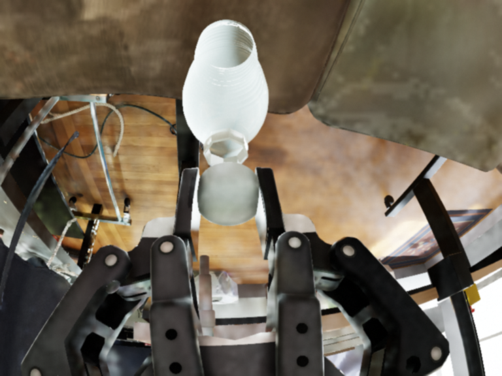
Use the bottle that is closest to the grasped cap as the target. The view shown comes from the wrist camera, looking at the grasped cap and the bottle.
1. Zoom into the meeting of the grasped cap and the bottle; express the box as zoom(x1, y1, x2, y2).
zoom(170, 110, 290, 230)
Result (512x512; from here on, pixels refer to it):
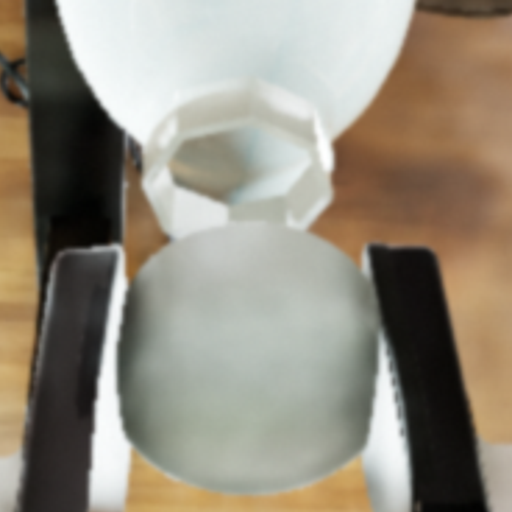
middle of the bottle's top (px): (238, 191)
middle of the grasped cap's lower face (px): (249, 332)
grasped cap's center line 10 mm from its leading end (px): (251, 392)
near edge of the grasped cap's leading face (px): (246, 219)
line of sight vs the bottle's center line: 44°
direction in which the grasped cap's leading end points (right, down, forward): [-0.09, -0.62, 0.78]
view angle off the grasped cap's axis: 38°
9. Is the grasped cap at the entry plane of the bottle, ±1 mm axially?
no
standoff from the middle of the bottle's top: 24.5 mm
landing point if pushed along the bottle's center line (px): (243, 181)
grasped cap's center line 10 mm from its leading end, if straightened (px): (252, 407)
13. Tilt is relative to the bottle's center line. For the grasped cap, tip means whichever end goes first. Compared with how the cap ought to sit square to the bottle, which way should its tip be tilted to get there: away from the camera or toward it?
Toward it
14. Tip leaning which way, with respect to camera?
Away from the camera.
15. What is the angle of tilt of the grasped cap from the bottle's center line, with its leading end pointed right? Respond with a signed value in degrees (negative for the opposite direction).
+1
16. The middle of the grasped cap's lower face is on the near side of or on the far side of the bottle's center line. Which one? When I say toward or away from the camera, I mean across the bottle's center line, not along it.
near side
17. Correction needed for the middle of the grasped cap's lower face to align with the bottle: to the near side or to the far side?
far side
